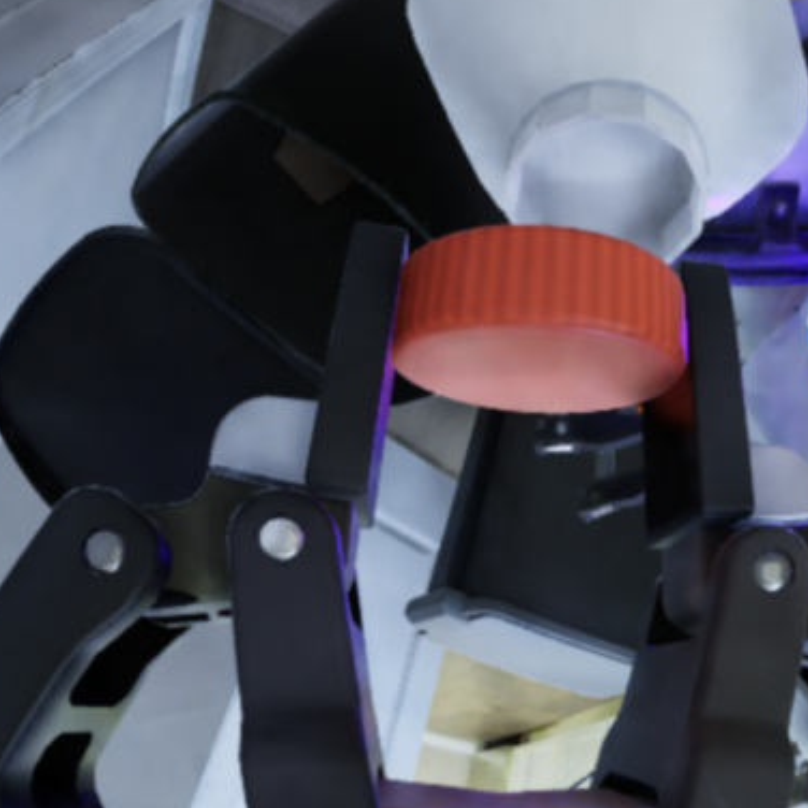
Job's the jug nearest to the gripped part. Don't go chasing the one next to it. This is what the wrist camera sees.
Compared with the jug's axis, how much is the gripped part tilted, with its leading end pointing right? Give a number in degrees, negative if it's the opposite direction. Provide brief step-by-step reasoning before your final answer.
Leading end at (540, 289)
10 mm back along its center line: (536, 356)
If it were straight, that would be at (531, 340)
The difference has a component of 6.2 px right
At about 7.61 px/mm, that's 6.2 / 7.61 = 0.8 mm
Its rear end leans asin(0.8 / 10) = 5° that way, so its leading end points left
=> -5
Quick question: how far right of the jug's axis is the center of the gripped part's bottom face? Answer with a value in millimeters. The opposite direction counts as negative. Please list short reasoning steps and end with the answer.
Leading end at (540, 289), jug at (606, 204)
Gap along the axis ≈ 22.7 mm
Pushed straight on, it lands at (556, 199)
Its miss has a component of 50.3 px left
Scale that way ≈ 6.04 px/mm
Offset = 50.3 / 6.04 = 8.3 mm
=> -8.3
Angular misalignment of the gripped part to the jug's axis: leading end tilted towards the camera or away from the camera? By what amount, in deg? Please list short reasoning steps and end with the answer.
If it were straight, the gripped part would be seen about 42° from end-on
It's seen about 65° from end-on
Its rear end leans 65 - 42 = 23° away from the camera, so its leading end points towards the camera
=> 23° towards
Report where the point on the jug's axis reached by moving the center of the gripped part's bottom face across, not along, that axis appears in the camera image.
(599, 296)
